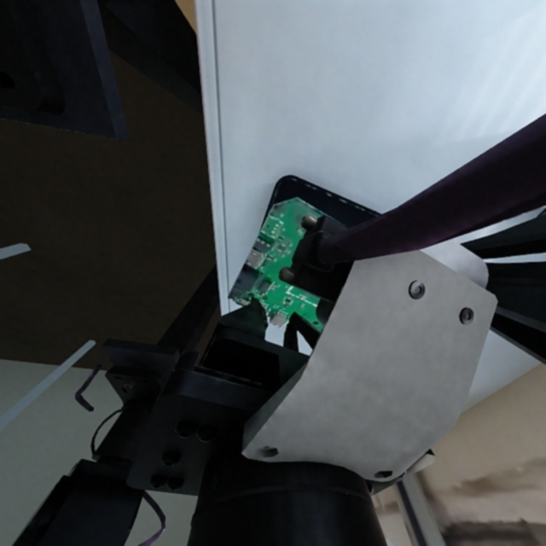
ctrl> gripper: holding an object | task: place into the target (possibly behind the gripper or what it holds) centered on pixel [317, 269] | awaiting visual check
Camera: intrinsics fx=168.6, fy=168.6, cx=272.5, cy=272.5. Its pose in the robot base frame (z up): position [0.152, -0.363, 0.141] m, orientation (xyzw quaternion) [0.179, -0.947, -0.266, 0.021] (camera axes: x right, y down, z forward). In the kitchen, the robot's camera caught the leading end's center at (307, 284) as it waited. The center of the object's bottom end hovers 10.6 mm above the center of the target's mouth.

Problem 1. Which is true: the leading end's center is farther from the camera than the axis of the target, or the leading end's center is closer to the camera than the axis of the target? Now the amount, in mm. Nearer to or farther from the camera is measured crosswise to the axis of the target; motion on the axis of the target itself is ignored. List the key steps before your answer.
Leading end at (307, 284), target at (317, 269)
Gap along the axis ≈ 10.6 mm
Pushed straight in, it lands at (305, 277)
Its miss has a component of 4.2 px farther from the camera
Scale that way ≈ 1.01 px/mm
Offset = 4.2 / 1.01 = 4.2 mm
Final answer: farther, 4.2 mm
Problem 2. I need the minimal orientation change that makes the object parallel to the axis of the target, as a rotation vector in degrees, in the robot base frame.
[7, 0, 0]
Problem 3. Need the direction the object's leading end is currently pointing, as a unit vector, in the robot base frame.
[0.01, -0.12, -0.99]
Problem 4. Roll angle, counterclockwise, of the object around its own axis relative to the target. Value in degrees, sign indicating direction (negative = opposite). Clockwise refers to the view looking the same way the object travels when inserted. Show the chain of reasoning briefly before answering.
Across its leading end, its midline runs from (247, 256) to (357, 308)
Matched to the target, that would run from (245, 263) to (362, 303)
So it's rolled about 7° clockwise
Final answer: -7
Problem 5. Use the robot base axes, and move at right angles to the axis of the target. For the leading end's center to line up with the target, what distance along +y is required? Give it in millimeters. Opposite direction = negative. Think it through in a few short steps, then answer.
Move right ≈ 11.3 mm, along [-0.77, -0.64, 0.00]
Move farther from the camera ≈ -4.2 mm, along [-0.64, 0.77, 0.00]
y: 11.3 × -0.64 + -4.2 × 0.77 = -10.5 mm
Final answer: -10.5
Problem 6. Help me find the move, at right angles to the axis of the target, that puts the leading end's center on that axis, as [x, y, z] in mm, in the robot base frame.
[-6.0, -10.5, 0.0]
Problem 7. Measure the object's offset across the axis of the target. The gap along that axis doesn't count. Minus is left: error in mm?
-11.3 mm
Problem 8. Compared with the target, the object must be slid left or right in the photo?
Right
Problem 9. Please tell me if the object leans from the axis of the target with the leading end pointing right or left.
right
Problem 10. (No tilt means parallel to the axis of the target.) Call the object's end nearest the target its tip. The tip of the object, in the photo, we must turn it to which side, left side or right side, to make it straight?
left
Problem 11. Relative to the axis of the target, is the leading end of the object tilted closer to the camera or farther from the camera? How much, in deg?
closer, 5 degrees
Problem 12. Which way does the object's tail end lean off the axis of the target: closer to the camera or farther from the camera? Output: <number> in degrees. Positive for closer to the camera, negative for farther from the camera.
-5
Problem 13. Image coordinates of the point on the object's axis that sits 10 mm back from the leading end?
(307, 293)
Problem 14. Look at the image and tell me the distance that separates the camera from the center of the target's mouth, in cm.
14.4 cm
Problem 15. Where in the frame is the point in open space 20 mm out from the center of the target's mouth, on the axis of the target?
(322, 283)
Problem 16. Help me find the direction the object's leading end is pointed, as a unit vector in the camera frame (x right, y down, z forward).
[0.09, -0.60, 0.79]
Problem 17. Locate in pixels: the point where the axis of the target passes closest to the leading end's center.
(320, 276)
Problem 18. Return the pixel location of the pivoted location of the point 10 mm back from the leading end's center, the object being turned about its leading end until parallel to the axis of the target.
(308, 292)
